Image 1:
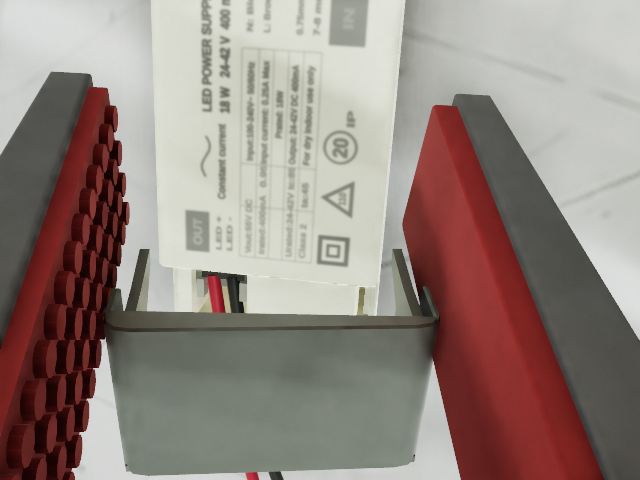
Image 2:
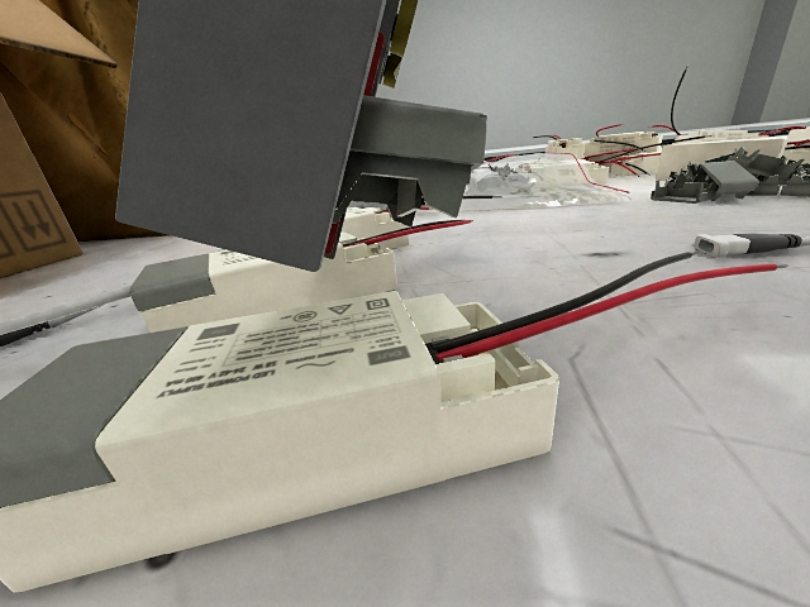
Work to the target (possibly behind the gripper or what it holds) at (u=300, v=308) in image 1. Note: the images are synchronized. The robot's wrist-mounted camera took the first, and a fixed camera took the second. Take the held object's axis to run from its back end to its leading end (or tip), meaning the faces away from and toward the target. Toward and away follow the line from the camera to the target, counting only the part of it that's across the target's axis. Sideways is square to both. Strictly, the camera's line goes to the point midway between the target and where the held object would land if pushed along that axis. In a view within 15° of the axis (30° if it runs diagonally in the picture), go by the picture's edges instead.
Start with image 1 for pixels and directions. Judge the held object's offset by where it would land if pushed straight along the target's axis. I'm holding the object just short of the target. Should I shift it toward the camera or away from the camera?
I should shift it away from the camera.
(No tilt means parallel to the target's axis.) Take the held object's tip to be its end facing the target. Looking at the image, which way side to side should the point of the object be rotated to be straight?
Right
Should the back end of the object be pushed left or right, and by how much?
Left, 16°
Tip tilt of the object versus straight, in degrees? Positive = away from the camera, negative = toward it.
-7°
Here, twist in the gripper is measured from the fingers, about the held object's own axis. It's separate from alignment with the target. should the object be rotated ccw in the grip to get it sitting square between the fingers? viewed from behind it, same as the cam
no
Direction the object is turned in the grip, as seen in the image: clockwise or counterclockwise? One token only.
counterclockwise
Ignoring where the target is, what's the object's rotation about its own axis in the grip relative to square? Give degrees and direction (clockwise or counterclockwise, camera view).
2° counterclockwise
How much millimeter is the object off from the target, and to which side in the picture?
4.0 mm to the left
